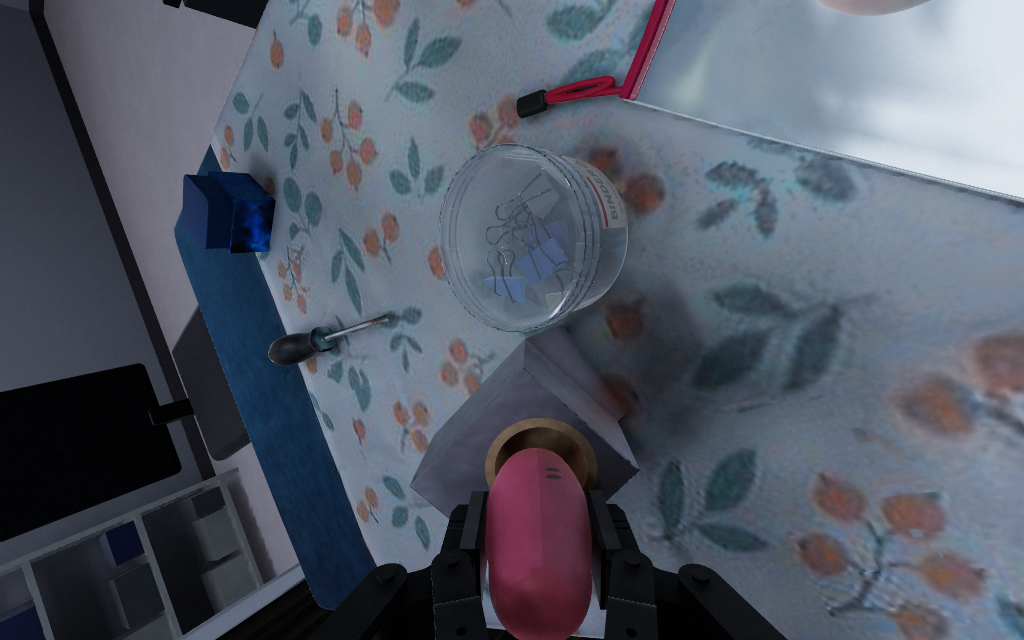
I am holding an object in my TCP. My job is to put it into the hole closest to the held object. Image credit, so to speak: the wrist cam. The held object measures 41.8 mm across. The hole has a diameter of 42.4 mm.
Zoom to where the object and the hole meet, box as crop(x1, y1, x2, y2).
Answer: crop(360, 330, 670, 640)
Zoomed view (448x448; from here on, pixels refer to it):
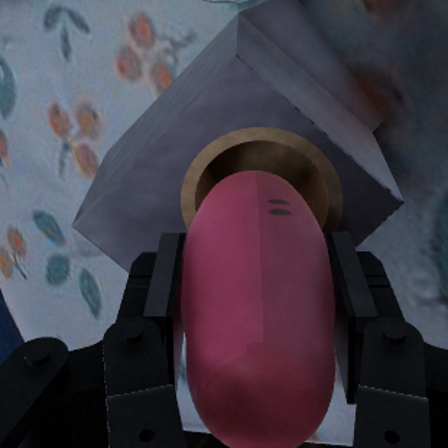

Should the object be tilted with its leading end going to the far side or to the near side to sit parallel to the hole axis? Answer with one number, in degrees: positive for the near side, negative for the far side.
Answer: 0

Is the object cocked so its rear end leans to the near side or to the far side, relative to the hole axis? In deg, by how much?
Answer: 0°

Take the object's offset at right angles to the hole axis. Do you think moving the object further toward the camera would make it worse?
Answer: No

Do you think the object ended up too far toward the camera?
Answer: No

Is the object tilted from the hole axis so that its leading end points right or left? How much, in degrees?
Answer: left, 1°

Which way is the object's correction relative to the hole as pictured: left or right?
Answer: Right

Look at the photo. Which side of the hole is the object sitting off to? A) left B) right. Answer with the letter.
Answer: A
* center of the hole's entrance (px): [261, 202]
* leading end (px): [253, 218]
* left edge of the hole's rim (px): [194, 203]
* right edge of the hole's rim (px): [328, 202]
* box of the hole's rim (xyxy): [195, 140, 328, 262]
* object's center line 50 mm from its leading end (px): [258, 336]
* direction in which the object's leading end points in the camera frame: [0.03, -0.20, 0.98]
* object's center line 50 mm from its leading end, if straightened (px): [255, 335]
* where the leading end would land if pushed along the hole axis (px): [253, 215]
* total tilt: 1°
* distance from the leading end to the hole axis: 5 mm
